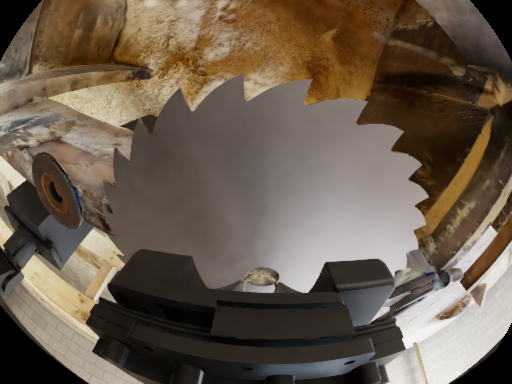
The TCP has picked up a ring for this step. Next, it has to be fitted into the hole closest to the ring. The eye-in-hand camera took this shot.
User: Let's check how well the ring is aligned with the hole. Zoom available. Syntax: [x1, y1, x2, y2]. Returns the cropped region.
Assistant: [220, 220, 320, 320]
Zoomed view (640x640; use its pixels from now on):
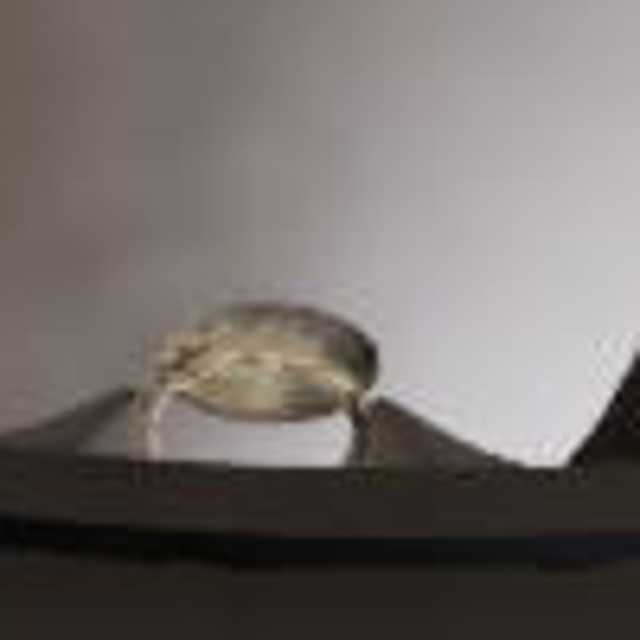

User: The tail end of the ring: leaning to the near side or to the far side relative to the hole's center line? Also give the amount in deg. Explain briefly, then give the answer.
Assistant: If it were straight, the ring would be seen about 59° from end-on
It's seen about 39° from end-on
Its tail end leans 59 - 39 = 20° to the near side, so its leading end points to the far side
So: 20° to the near side

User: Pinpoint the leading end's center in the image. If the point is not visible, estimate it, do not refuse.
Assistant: (253, 429)

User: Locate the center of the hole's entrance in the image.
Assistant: (268, 368)

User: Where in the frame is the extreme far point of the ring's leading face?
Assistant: (250, 512)

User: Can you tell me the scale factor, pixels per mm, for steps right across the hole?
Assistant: 7.3

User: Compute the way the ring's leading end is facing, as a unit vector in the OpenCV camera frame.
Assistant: [0.05, -0.20, 0.98]

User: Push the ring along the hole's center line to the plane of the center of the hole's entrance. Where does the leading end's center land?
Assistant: (257, 354)

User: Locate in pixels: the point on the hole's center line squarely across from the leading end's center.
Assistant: (266, 442)
